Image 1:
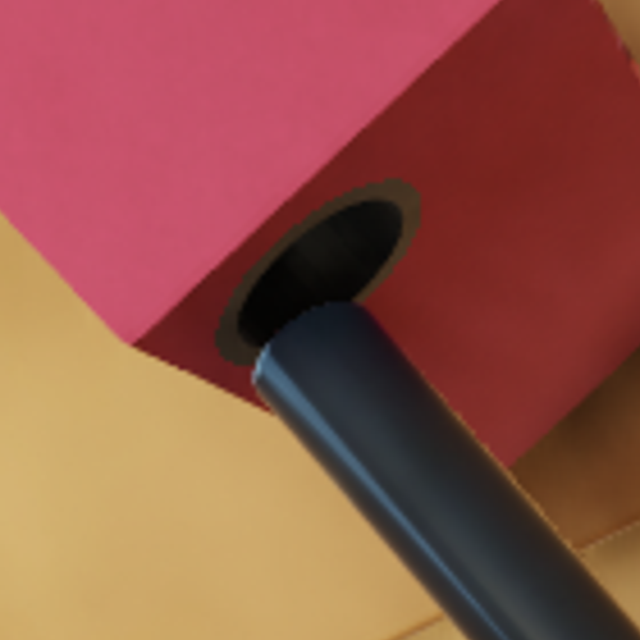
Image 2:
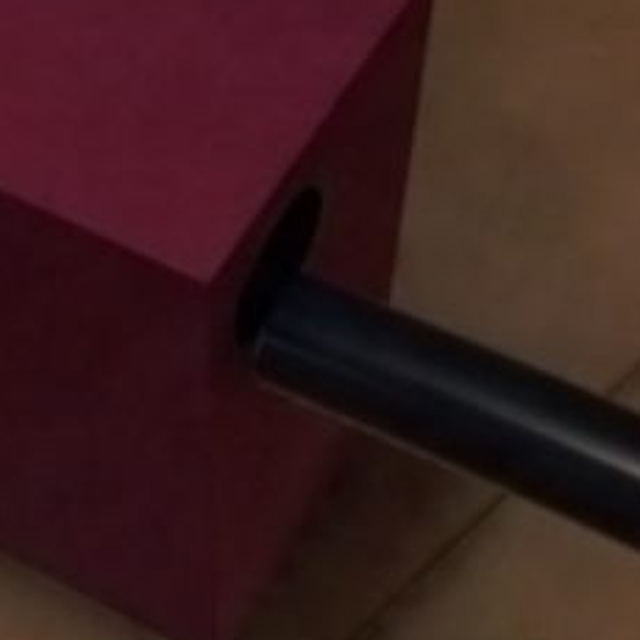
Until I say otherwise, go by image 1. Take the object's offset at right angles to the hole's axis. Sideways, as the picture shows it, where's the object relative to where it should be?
Too far left

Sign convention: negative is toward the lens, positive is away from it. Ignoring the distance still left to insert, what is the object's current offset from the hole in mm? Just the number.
2

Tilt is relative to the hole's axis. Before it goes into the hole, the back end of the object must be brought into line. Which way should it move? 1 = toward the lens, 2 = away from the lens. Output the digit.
2

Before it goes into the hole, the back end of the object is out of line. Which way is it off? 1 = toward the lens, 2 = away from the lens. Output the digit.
1

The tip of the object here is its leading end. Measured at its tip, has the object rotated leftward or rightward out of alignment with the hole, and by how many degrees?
Rightward, 2°
